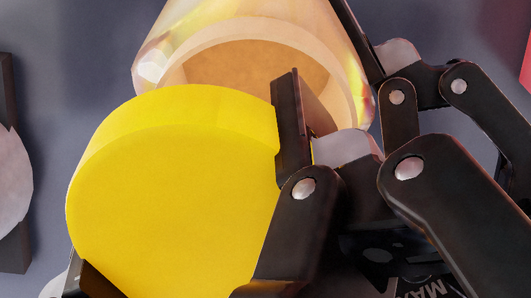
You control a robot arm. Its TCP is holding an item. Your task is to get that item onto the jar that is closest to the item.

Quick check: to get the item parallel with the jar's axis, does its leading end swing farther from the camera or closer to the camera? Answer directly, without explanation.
Farther

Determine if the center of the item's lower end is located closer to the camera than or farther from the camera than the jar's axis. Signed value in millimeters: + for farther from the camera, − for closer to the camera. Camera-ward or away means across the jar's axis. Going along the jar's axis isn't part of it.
+10.2

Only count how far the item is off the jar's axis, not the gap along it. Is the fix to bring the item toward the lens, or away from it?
Toward the lens, 10.2 mm.

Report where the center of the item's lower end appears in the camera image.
(204, 191)

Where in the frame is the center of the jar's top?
(251, 135)

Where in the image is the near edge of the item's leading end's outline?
(216, 85)

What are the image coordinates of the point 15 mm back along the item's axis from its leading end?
(196, 233)

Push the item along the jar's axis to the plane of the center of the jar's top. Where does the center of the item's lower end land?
(209, 164)
